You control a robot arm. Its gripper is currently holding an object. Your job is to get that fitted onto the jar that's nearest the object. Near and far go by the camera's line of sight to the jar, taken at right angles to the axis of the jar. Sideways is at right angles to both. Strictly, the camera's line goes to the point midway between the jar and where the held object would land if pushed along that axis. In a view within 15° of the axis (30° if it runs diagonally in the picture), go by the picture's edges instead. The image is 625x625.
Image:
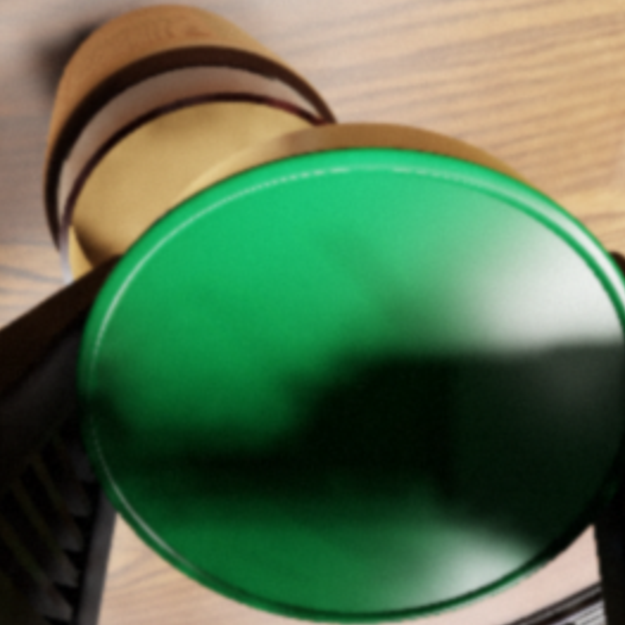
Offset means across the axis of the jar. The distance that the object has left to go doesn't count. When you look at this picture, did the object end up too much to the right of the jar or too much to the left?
right

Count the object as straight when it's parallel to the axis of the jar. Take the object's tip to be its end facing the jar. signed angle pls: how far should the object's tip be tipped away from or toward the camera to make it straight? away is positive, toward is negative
-21°

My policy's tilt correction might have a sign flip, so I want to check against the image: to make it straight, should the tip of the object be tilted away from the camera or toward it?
The tip should be tilted toward the camera.

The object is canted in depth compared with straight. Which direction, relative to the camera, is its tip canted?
Away from the camera

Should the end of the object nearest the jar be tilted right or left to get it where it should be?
left

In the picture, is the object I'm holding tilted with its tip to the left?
No
